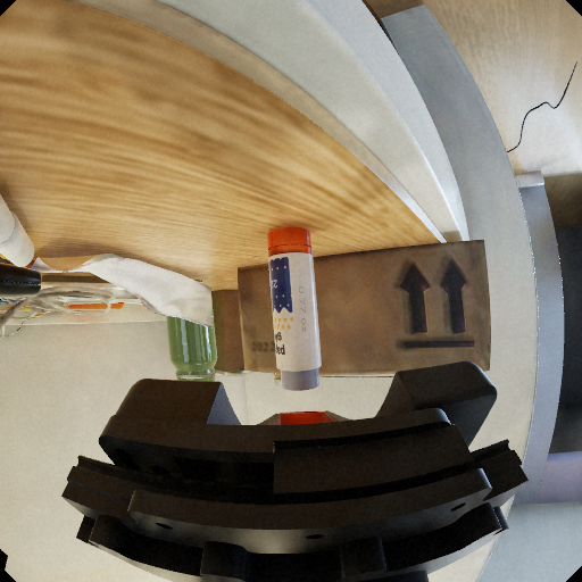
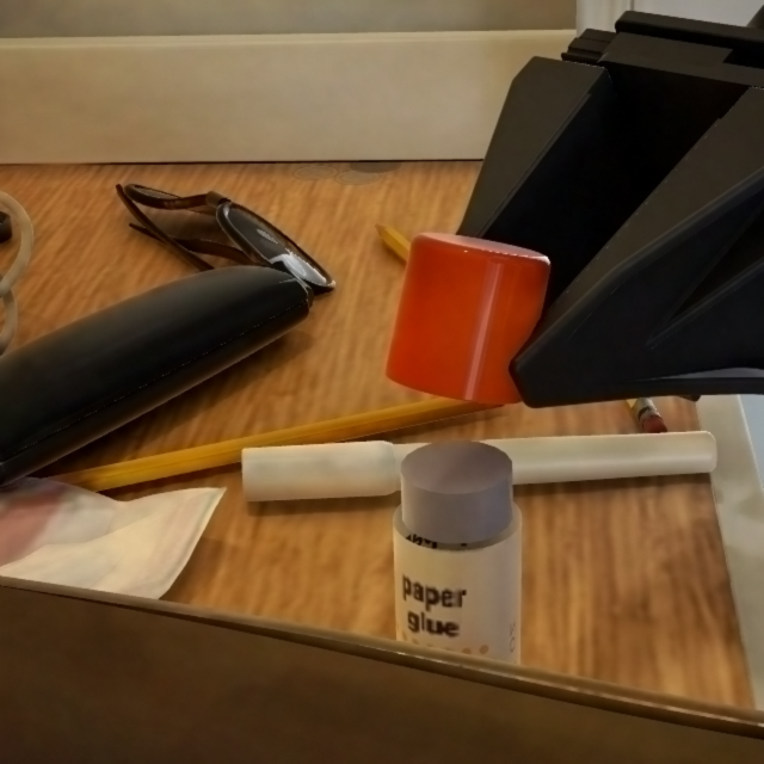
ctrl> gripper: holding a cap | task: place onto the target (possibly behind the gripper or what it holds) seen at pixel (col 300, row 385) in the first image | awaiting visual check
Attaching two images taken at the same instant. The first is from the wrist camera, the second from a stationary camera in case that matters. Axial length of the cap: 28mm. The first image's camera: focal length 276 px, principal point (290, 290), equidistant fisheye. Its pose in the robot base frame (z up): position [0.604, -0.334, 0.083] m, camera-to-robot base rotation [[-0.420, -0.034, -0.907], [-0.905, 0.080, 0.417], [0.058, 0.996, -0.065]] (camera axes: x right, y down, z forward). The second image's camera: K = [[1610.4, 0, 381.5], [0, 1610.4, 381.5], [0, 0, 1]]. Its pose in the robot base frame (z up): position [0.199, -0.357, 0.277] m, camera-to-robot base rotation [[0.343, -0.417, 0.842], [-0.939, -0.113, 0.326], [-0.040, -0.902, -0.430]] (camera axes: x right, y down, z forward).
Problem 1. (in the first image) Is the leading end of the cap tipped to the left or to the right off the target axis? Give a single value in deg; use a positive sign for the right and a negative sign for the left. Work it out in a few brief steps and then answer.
Leading end at (301, 412)
10 mm back along its center line: (302, 428)
If it were straight, that would be at (302, 427)
The difference has a component of 0.5 px to the left
At about 1.69 px/mm, that's 0.5 / 1.69 = 0.3 mm
Its back end leans asin(0.3 / 10) = 2° that way, so its leading end points to the right
Final answer: 2
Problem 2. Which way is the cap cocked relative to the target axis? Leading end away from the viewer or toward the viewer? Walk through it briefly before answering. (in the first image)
Leading end at (301, 412)
10 mm back along its center line: (302, 428)
If it were straight, that would be at (302, 427)
The difference has a component of 2.3 px toward the viewer
At about 0.68 px/mm, that's 2.3 / 0.68 = 3.4 mm
Its back end leans asin(3.4 / 10) = 20° that way, so its leading end points away from the viewer
Final answer: away
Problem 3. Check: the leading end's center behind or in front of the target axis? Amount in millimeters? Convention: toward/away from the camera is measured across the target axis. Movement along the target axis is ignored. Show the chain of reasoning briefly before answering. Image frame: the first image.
The first image: leading end at (301, 412), target at (300, 385)
The second image: leading end at (454, 386), target at (456, 466)
Let g be the gap along the axis, d the offset away from the first image's camera, and s the offset to the right in the first image
s ≈ -0.1 mm
In the first image it looks 16.5 mm out along the axis: 0.96 g - 0.27 d = 16.5
In the second image it looks 0.0 mm across the axis (right is positive): -0.67 d + 0.74 s = 0.0
Solving: g = 17.2 mm, d = -0.1 mm
Final answer: in front, 0.1 mm
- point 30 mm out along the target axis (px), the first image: (303, 431)
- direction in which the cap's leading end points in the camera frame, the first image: [-0.02, -0.92, 0.39]
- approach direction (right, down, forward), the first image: [-0.06, -1.00, 0.06]
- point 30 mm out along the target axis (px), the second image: (452, 324)
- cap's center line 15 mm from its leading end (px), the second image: (468, 309)
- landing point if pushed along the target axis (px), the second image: (456, 466)
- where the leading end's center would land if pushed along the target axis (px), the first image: (300, 385)
